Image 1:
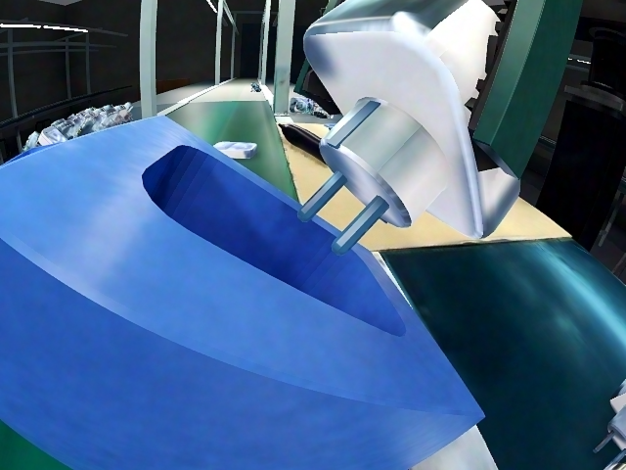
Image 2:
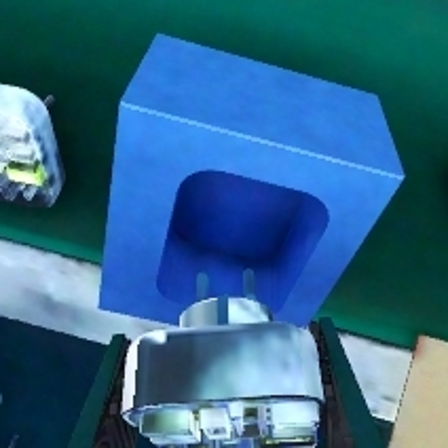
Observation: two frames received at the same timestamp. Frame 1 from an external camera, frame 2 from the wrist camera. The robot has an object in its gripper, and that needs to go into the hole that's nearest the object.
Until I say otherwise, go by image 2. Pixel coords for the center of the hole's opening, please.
(234, 255)
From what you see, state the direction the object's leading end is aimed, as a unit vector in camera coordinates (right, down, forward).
[-0.05, -0.80, 0.60]
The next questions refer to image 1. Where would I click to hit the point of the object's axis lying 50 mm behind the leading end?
(425, 120)
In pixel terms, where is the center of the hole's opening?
(289, 232)
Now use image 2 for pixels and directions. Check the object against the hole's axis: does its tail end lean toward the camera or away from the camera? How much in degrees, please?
Away, 12 deg
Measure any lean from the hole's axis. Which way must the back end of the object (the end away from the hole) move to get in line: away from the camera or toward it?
Toward it
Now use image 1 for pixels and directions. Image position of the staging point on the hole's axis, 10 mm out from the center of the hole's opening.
(310, 205)
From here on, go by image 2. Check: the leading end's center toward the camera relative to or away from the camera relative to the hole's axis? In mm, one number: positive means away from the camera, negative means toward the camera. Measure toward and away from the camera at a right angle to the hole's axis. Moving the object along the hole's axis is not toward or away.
5
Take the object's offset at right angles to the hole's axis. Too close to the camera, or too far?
Too far.
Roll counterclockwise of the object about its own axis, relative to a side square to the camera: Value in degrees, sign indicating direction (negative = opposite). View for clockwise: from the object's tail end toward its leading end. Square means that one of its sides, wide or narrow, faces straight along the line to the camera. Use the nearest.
4
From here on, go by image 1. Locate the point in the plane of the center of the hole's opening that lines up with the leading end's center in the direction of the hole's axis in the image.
(306, 246)
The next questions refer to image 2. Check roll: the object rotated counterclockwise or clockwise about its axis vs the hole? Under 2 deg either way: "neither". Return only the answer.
Counterclockwise
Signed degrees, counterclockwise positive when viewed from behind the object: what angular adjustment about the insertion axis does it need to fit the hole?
-19
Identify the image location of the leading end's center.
(225, 271)
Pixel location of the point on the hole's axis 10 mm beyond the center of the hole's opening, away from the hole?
(233, 274)
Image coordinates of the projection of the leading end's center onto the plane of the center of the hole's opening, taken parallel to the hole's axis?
(226, 263)
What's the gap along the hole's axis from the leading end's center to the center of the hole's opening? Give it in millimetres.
4 mm
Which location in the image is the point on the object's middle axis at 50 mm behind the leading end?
(230, 401)
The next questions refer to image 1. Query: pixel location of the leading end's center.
(315, 234)
